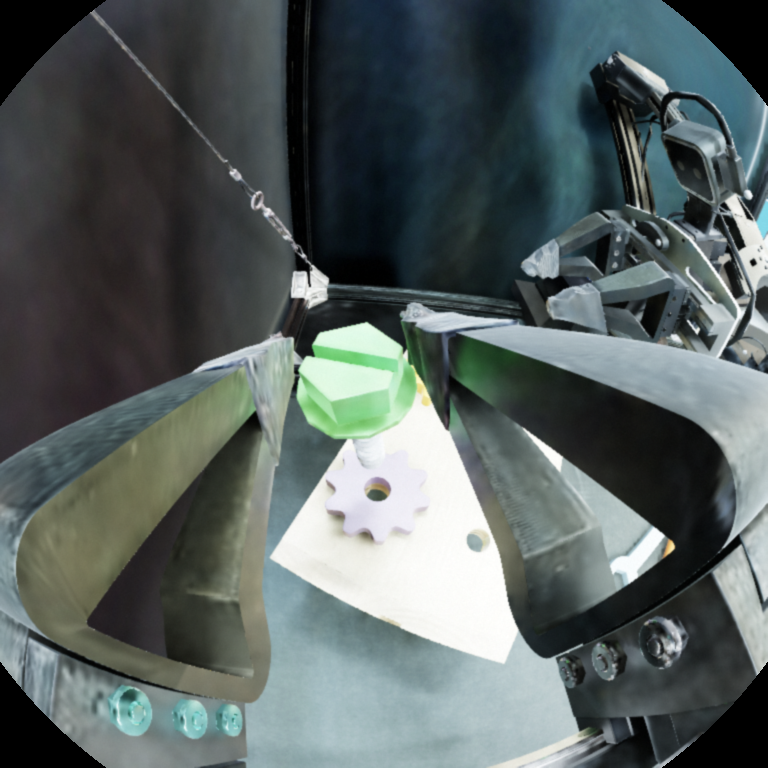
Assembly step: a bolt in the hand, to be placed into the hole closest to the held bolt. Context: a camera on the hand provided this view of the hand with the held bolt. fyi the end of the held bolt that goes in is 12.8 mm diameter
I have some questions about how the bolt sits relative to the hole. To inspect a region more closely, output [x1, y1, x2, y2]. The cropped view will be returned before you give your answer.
[270, 370, 460, 560]
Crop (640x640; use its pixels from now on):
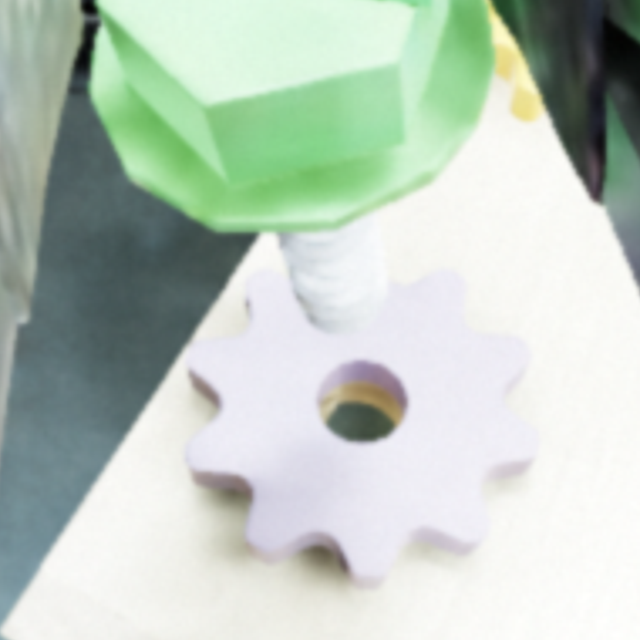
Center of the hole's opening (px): x=362, y=400
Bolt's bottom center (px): x=342, y=294
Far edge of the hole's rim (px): x=366, y=360
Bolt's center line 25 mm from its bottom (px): x=319, y=192
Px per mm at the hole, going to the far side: 6.2
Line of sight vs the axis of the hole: 22°
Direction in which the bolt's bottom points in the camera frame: [0.06, 0.60, 0.80]
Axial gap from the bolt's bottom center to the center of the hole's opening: 35 mm
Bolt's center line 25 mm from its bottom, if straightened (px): x=350, y=181
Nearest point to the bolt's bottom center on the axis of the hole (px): x=376, y=293
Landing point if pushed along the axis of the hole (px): x=334, y=401

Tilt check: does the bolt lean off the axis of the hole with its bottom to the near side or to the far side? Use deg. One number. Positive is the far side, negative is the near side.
4

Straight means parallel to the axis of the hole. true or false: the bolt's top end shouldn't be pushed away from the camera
false

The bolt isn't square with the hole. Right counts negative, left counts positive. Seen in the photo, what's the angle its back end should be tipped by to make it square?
-7°

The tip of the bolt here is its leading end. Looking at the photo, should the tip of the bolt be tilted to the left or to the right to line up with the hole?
To the left.
